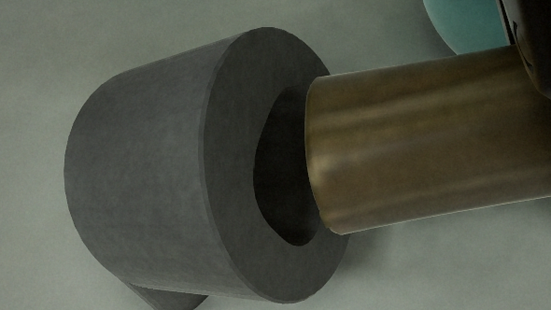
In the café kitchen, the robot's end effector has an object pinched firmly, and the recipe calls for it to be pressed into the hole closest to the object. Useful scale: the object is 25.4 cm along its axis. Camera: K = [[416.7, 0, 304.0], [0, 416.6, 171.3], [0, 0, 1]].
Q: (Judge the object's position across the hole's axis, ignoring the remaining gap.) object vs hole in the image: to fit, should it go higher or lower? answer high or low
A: low
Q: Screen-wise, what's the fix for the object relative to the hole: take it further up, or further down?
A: Take it further down on the screen.
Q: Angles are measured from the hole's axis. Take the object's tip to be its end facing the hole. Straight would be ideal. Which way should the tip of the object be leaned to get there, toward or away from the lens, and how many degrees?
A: Away from the lens, 18°
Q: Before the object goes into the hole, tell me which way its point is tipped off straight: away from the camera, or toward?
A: Toward
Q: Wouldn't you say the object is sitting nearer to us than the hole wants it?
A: Yes
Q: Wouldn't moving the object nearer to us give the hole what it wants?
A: No
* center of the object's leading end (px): (320, 155)
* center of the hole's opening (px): (300, 164)
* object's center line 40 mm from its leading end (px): (522, 118)
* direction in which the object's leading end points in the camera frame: [-0.95, 0.17, 0.25]
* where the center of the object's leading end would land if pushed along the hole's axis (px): (297, 158)
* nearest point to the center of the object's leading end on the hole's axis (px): (324, 161)
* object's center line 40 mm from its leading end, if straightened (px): (531, 132)
